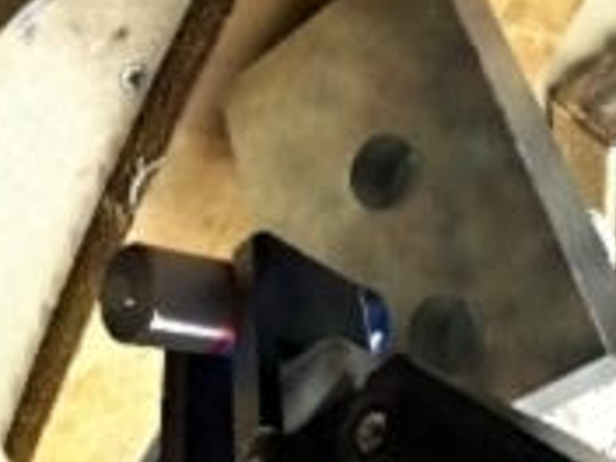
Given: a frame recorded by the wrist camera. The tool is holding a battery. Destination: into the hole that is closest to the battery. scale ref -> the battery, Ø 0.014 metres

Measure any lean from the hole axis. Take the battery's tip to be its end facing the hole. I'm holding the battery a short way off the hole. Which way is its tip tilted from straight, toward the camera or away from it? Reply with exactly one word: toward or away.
toward
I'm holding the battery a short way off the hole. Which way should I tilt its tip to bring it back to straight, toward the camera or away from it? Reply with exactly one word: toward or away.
away
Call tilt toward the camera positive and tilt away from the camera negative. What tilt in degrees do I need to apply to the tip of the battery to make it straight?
-4°
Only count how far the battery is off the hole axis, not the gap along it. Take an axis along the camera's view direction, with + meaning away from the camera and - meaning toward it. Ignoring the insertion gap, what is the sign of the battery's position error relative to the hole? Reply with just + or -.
-
